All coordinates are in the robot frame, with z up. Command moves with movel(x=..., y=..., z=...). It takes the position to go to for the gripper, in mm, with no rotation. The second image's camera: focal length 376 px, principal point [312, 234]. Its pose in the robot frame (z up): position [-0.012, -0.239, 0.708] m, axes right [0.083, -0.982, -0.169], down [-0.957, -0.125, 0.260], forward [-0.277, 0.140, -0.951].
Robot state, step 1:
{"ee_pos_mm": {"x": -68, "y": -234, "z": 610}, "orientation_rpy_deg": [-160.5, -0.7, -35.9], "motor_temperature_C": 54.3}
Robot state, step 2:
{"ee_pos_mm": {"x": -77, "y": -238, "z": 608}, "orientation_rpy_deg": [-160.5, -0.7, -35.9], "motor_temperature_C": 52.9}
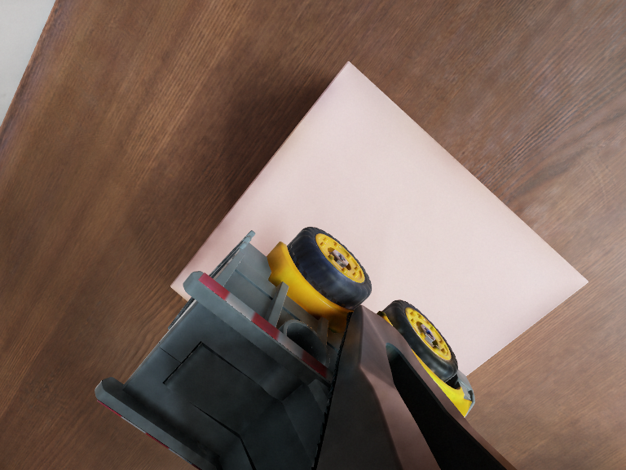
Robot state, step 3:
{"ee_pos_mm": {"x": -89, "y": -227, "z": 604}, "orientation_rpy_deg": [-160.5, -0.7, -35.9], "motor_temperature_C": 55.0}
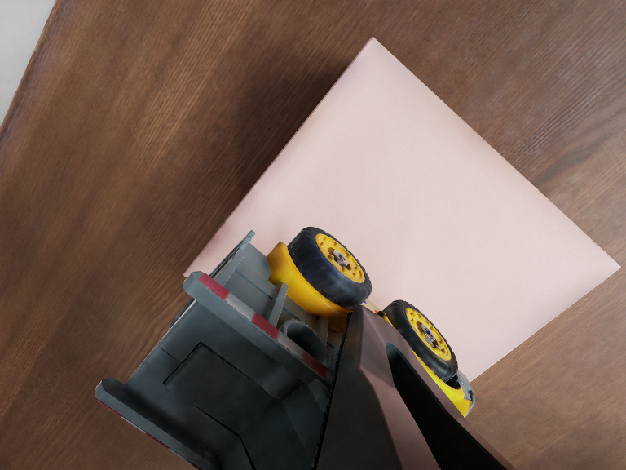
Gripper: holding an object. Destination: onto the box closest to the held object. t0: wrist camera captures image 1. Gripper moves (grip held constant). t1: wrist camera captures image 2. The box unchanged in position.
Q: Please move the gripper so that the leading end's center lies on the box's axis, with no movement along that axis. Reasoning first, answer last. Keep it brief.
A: Now at {"x": -89, "y": -227, "z": 604}
Move by {"x": -2, "y": -21, "z": 0}
x: -89 - 2 = -91
y: -227 - 21 = -248
z: 604 + 0 = 604
Answer: movel(x=-91, y=-248, z=604)
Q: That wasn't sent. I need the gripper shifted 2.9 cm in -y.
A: movel(x=-89, y=-256, z=604)
